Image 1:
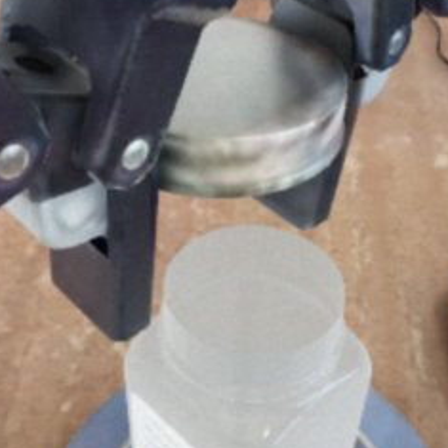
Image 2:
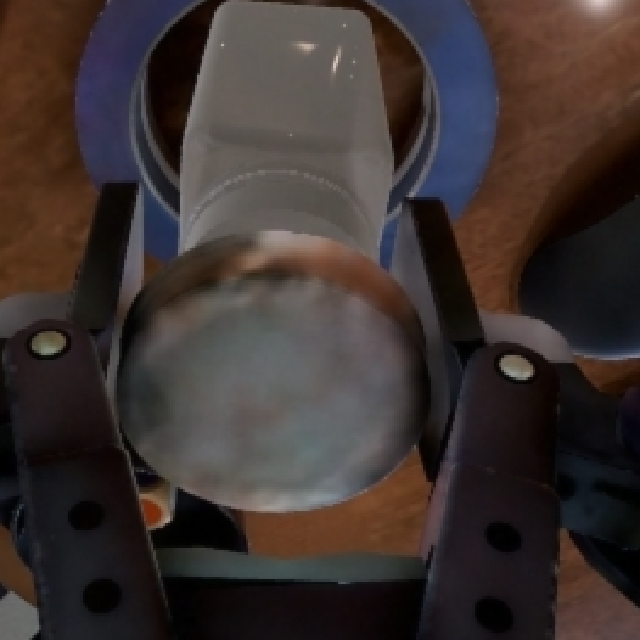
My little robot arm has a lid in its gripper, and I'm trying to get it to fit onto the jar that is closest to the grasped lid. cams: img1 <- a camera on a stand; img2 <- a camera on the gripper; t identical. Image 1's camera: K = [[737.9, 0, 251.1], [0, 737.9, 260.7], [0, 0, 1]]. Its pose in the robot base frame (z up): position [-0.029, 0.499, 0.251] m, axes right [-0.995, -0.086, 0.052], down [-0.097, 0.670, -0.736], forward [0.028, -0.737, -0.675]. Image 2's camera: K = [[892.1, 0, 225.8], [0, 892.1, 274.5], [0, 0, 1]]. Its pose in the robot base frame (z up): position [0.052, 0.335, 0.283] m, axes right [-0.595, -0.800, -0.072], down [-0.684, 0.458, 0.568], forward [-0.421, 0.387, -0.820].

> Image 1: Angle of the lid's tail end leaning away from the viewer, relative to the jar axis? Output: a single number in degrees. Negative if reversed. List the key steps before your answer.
Leading end at (215, 123)
10 mm back along its center line: (217, 71)
If it were straight, that would be at (217, 72)
The difference has a component of 0.6 px away from the viewer
At about 2.91 px/mm, that's 0.6 / 2.91 = 0.2 mm
Its tail end leans asin(0.2 / 10) = 1° that way, so its leading end points toward the viewer
So: 1
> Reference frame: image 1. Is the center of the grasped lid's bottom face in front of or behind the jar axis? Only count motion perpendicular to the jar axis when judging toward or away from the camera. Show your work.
Image 1: leading end at (215, 123), jar at (255, 283)
Image 2: leading end at (271, 358), jar at (277, 294)
Let g be the gap along the axis, d the offset away from image 1's camera, and s the offset to the right in image 1
s ≈ -8.8 mm
In image 1 it looks 27.7 mm out along the axis: 0.72 g + 0.7 d + 0.03 s = 27.7
In image 2 it looks 9.7 mm out along the axis: 0.59 g - 0.53 d + 0.61 s = 9.7
Solving: g = 31.9 mm, d = 7.1 mm
So: Behind
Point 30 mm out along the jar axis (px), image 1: (264, 159)
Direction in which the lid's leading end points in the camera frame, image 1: [-0.05, 0.75, 0.66]
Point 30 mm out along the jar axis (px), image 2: (272, 405)
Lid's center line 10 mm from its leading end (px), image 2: (270, 404)
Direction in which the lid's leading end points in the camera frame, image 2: [0.06, -0.56, 0.83]
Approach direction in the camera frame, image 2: [0.07, -0.57, 0.82]
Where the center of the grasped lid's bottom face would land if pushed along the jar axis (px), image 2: (277, 242)
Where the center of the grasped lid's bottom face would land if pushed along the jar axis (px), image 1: (212, 257)
